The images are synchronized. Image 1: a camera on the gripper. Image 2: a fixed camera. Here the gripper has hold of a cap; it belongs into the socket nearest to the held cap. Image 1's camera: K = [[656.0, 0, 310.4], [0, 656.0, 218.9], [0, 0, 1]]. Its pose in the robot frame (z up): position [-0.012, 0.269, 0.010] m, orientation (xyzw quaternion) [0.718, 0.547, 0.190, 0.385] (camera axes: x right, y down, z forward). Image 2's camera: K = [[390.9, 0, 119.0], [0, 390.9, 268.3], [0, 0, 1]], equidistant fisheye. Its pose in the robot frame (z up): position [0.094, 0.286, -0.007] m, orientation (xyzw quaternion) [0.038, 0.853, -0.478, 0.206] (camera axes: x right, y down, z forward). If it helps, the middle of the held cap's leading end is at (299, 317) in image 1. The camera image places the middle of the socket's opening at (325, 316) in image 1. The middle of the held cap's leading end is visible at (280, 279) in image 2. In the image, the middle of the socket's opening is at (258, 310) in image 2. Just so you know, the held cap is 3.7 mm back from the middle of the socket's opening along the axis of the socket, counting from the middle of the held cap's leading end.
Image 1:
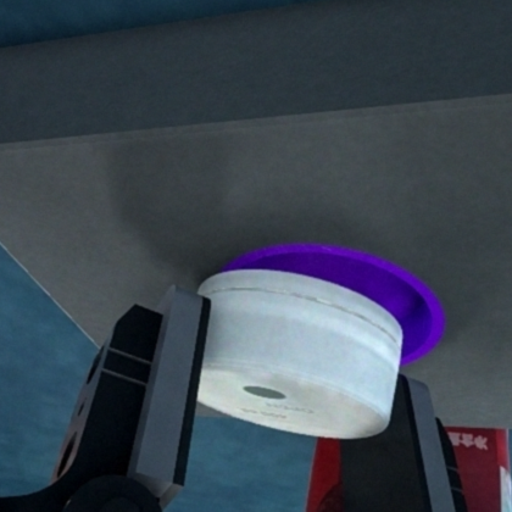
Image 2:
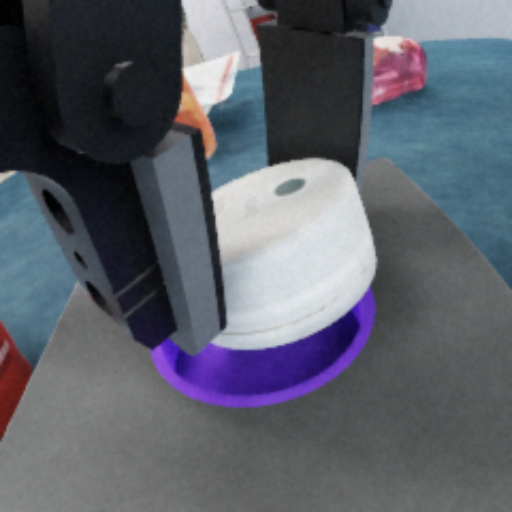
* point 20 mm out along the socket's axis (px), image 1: (311, 409)
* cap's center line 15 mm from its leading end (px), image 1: (281, 392)
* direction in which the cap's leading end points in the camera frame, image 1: [0.21, -0.85, 0.49]
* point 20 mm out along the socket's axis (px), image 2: (235, 225)
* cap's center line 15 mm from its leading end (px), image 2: (253, 215)
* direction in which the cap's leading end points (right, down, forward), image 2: [0.49, 0.81, 0.32]
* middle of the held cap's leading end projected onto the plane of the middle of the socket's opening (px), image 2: (283, 293)
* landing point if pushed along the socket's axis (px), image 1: (302, 301)
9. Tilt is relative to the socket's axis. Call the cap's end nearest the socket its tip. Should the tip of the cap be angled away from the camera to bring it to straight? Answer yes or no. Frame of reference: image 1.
yes
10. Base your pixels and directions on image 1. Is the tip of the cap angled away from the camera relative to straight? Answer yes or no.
no
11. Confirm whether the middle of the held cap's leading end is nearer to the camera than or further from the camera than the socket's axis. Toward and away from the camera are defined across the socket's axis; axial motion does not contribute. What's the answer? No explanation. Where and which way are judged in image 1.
nearer
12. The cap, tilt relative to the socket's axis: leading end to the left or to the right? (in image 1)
right
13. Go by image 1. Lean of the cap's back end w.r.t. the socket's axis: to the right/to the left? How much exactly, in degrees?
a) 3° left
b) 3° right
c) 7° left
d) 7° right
a
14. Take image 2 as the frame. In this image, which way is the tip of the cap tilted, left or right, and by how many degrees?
Right, 8 degrees
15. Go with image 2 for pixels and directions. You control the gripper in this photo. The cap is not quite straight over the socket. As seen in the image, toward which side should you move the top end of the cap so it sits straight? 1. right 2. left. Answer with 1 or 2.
1
